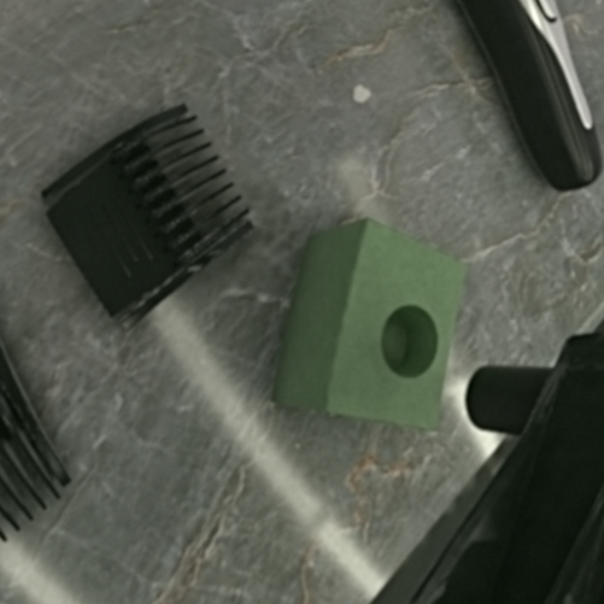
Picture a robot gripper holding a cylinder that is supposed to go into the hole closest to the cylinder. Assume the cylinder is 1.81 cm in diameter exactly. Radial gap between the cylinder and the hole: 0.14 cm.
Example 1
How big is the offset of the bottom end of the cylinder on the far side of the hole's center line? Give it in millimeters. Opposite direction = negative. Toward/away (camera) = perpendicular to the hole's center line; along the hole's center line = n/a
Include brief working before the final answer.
Leading end at [486, 397], hole at [410, 341]
Gap along the axis ≈ 20.9 mm
Pushed straight in, it lands at [435, 392]
Its miss has a component of 27.4 px to the far side
Scale that way ≈ 2.63 px/mm
Offset = 27.4 / 2.63 = 10.4 mm
So: +10.4
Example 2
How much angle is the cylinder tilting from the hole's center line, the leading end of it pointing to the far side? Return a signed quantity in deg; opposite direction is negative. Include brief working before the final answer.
Leading end at [486, 397]
10 mm back along its center line: [514, 400]
If it were straight, that would be at [514, 400]
The difference has a component of 0.5 px to the far side
At about 2.52 px/mm, that's 0.5 / 2.52 = 0.2 mm
Its back end leans asin(0.2 / 10) = 1° that way, so its leading end points to the near side
So: -1
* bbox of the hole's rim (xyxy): [380, 304, 438, 378]
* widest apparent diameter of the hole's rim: 74 px
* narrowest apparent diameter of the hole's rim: 57 px
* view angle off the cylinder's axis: 48 deg
